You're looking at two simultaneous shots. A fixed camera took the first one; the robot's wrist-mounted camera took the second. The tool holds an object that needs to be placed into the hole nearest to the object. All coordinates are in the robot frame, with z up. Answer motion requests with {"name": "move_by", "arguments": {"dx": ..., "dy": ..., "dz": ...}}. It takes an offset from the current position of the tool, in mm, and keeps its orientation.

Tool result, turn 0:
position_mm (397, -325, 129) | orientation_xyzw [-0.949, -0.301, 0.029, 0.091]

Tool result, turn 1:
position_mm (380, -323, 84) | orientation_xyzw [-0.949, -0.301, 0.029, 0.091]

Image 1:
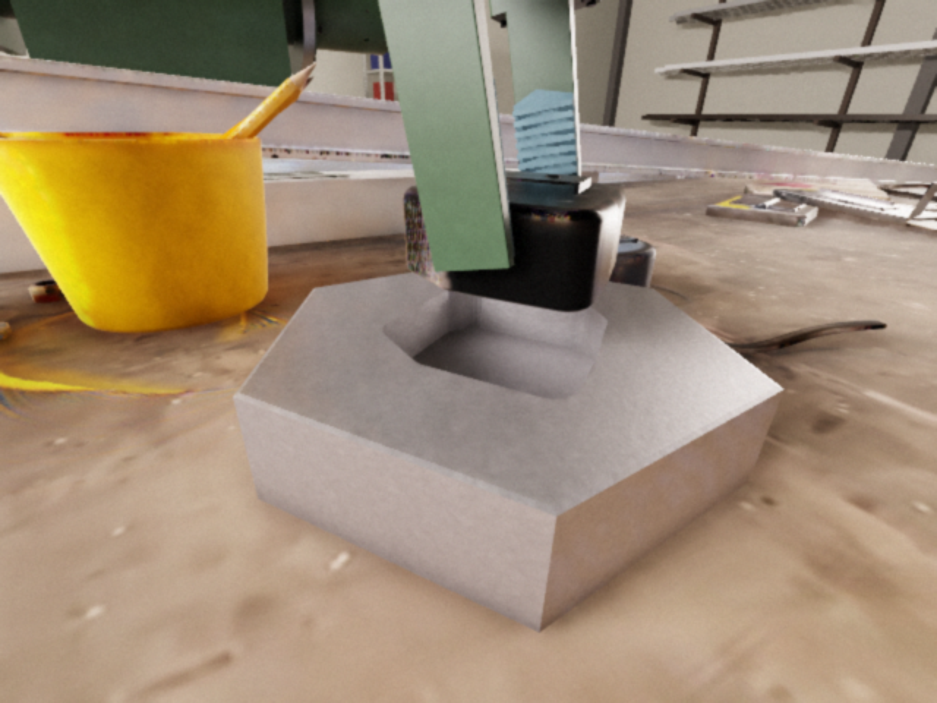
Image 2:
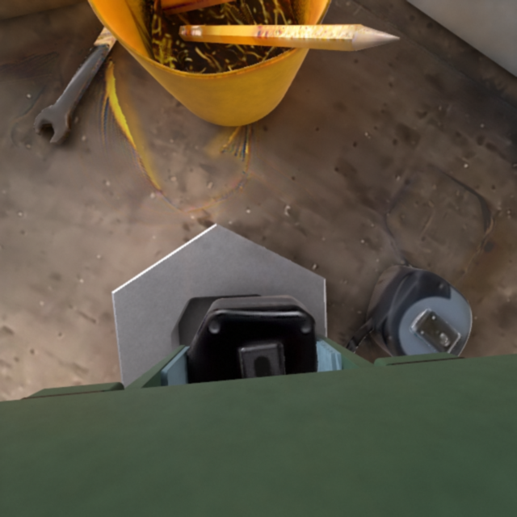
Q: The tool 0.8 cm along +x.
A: {"name": "move_by", "arguments": {"dx": 8, "dy": 0, "dz": 0}}
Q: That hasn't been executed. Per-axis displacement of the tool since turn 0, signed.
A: (-17, 2, -45)
